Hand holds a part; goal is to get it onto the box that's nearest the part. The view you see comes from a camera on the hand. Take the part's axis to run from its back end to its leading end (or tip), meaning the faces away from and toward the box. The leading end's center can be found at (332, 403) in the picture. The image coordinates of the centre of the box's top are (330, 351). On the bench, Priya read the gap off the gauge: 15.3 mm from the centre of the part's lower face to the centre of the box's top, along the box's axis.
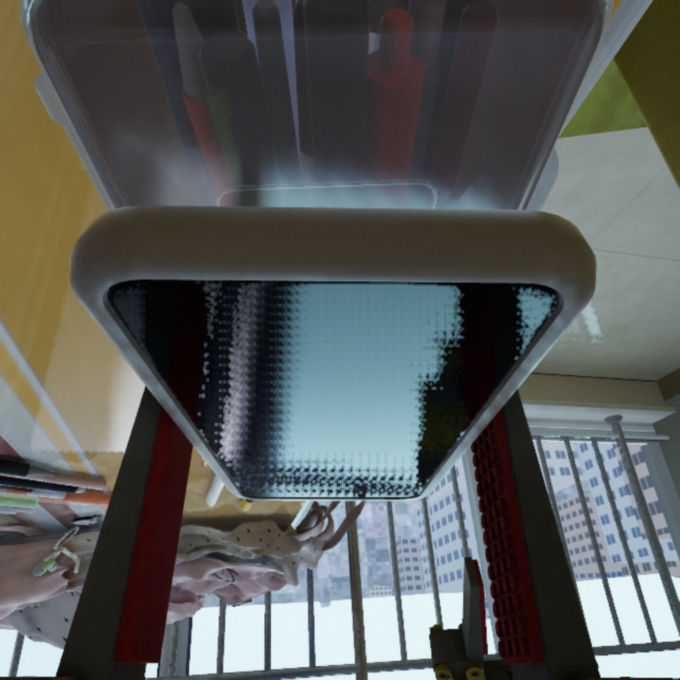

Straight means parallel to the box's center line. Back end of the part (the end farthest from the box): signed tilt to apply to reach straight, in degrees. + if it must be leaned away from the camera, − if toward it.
-2.2°

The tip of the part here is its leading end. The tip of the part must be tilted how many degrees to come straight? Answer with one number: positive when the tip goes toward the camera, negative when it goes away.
-2.2°

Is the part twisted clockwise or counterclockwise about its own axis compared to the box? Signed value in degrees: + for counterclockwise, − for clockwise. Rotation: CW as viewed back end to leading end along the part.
-0.6

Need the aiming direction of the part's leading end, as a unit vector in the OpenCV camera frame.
[0.00, -0.89, 0.46]

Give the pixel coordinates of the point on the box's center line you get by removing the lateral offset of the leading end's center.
(333, 403)

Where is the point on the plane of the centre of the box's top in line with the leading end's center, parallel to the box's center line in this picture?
(329, 351)
